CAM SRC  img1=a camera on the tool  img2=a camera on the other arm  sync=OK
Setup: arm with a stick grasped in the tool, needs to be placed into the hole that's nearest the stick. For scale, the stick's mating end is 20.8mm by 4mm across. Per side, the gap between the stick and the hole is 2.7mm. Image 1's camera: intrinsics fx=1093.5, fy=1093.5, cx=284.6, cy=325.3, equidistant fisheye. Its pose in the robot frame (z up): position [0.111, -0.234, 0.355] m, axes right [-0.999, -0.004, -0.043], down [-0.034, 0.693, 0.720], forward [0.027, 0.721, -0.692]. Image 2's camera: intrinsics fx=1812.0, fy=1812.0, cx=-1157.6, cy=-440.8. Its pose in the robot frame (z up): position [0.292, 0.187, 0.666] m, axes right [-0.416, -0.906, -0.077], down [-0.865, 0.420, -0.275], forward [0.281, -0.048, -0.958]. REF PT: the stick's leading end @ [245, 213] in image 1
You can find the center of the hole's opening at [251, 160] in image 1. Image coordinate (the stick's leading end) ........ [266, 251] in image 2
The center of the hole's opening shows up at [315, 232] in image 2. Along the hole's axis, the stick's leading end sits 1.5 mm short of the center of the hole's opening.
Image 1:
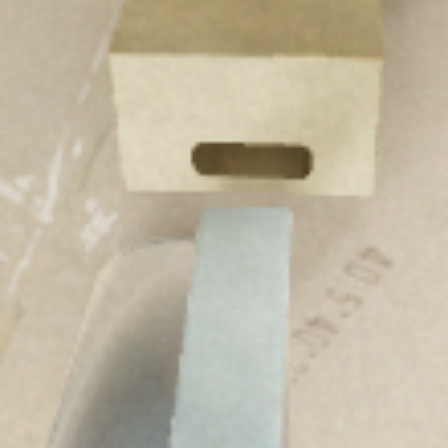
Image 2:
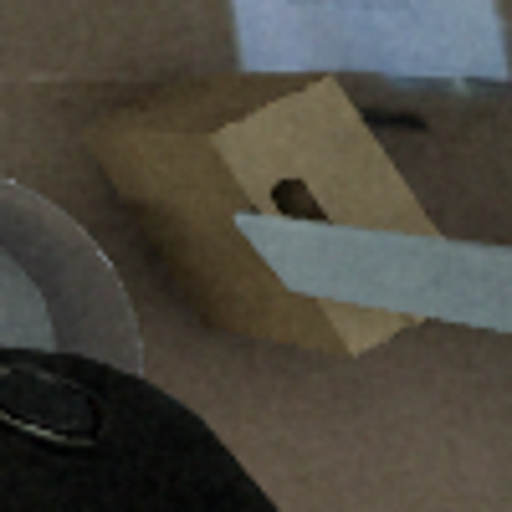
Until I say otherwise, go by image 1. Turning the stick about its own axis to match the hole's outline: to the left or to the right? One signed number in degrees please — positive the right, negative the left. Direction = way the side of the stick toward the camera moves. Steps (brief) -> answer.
Across its leading end, its midline runs from [201, 215] to [291, 211]
Matched to the hole, that would run from [200, 211] to [291, 214]
So it's rolled about 6° to the left
Answer: +6
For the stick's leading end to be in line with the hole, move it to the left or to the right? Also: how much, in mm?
Right, 0.1 mm
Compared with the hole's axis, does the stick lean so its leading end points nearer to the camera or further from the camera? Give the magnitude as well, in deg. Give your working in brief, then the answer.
If it were straight, the stick would be seen about 40° from end-on
It's seen about 42° from end-on
Its tail end leans 42 - 40 = 2° further from the camera, so its leading end points nearer to the camera
Answer: Nearer, 2°
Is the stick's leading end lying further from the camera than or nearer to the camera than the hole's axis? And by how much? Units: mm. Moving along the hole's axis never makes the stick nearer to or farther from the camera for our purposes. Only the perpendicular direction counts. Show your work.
Image 1: leading end at [245, 213], hole at [251, 160]
Image 2: leading end at [266, 251], hole at [315, 232]
Let g be the gap along the axis, d the offset away from image 1's camera, and s the offset to the right in image 1
s ≈ -0.1 mm
In image 1 it looks 11.8 mm out along the axis: 0.61 g + 0.79 d = 11.8
In image 2 it looks -9.6 mm out along the axis: 0.55 g - 0.76 d + 0.36 s = -9.6
Solving: g = 1.6 mm, d = 13.7 mm
Answer: Further, 13.7 mm
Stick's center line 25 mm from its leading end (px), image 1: [237, 293]
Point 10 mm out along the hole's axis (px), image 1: [248, 189]
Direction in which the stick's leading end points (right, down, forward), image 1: [0.05, -0.74, 0.68]
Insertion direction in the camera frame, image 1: [0.04, -0.72, 0.69]
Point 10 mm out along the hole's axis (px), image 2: [344, 235]
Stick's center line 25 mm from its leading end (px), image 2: [337, 261]
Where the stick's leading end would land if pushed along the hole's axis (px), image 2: [262, 250]
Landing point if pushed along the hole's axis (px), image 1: [246, 208]
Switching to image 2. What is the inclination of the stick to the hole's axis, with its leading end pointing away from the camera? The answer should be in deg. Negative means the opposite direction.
+1
